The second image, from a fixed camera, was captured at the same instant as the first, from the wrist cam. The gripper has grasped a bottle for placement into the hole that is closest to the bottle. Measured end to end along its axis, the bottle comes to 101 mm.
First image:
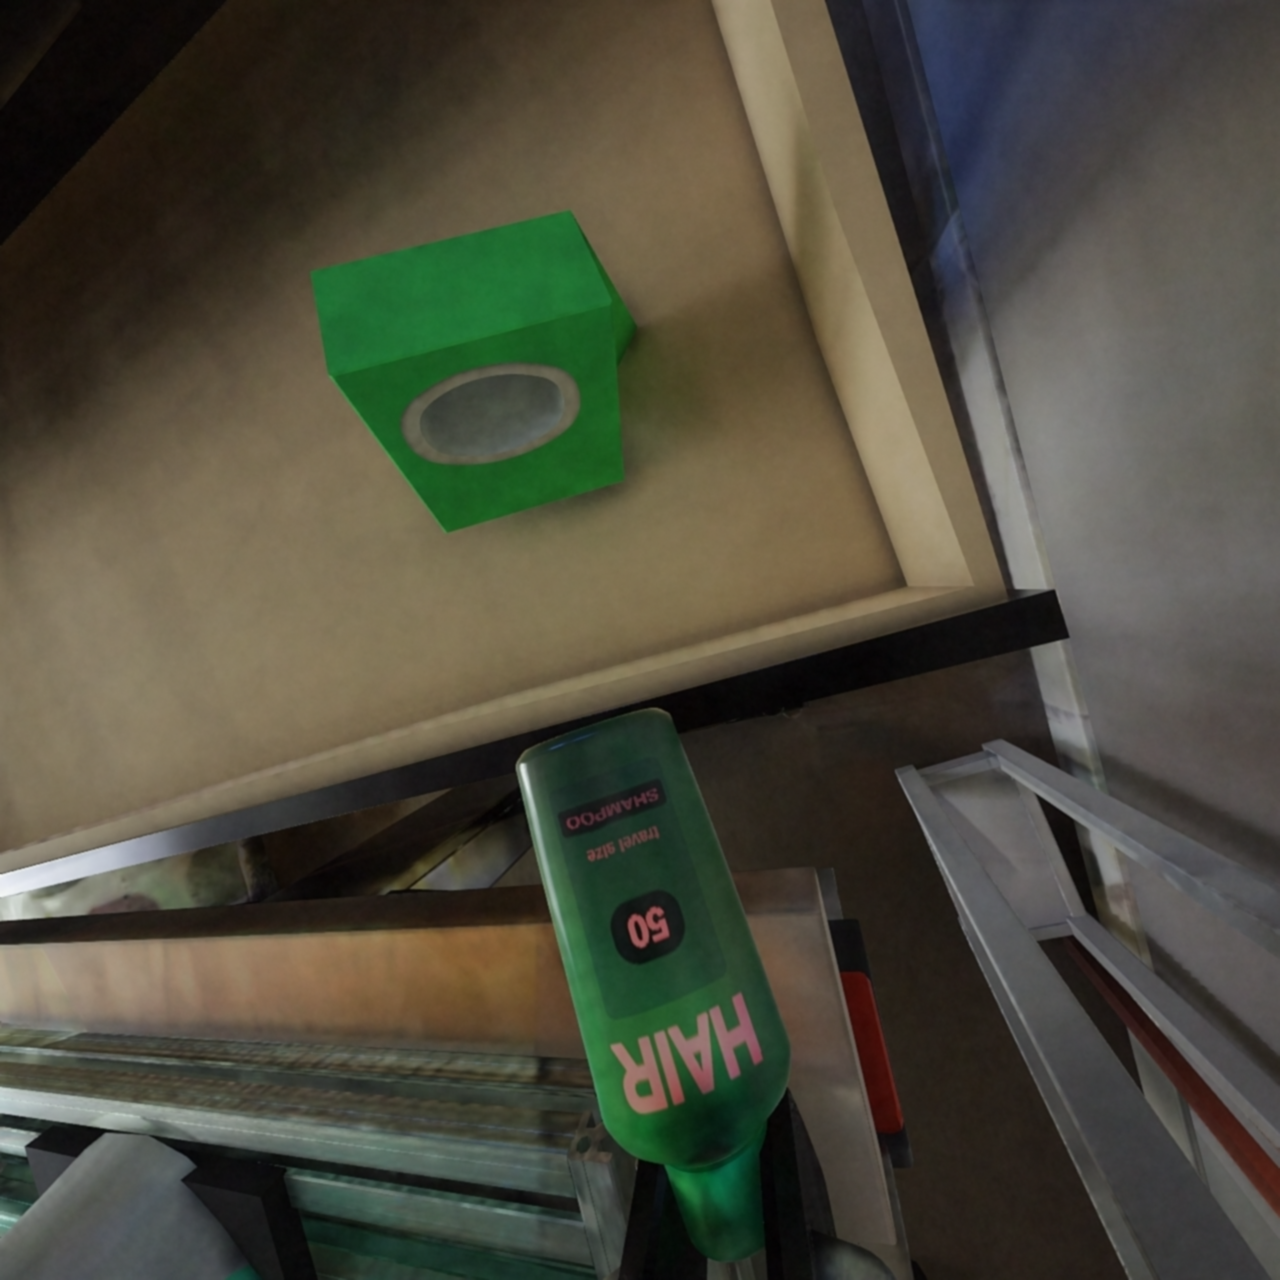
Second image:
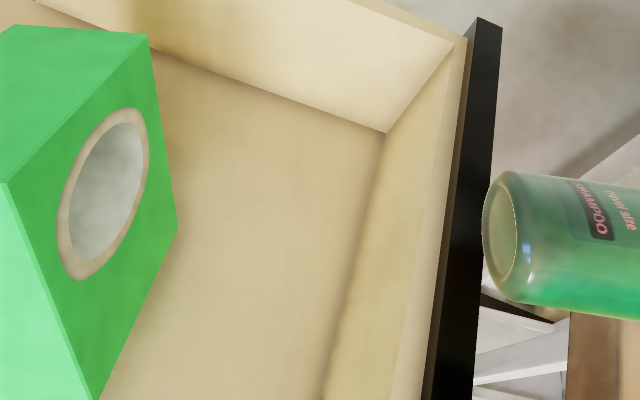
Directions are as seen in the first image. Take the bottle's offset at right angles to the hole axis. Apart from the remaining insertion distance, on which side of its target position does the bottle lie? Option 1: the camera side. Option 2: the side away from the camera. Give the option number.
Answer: 2
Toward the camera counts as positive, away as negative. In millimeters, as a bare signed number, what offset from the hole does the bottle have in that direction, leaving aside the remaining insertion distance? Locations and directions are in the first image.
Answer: -3.0
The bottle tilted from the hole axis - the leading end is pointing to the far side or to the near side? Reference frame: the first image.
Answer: near side
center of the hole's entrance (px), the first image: (494,418)
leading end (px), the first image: (591,729)
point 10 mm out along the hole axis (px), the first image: (502,442)
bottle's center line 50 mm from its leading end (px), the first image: (656,941)
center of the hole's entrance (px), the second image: (111,186)
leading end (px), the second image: (497,229)
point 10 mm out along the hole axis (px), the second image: (148,190)
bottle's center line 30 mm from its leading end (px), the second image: (612,246)
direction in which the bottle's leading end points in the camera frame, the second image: [-0.99, -0.15, 0.00]
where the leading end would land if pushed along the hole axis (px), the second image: (112,196)
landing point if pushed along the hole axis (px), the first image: (496,425)
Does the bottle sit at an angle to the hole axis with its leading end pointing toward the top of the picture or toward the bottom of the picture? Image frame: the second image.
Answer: up
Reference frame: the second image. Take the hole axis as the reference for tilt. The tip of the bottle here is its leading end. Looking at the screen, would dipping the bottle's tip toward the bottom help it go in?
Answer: Yes
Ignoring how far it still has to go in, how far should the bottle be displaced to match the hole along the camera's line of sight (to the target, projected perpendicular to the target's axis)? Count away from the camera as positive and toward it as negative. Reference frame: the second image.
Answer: -1.7 mm
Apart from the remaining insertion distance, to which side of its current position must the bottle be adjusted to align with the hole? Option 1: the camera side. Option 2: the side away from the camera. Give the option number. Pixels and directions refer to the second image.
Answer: 1
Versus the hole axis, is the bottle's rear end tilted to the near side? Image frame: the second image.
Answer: no
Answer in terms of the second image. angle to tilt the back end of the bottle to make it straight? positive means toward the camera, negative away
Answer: +2°
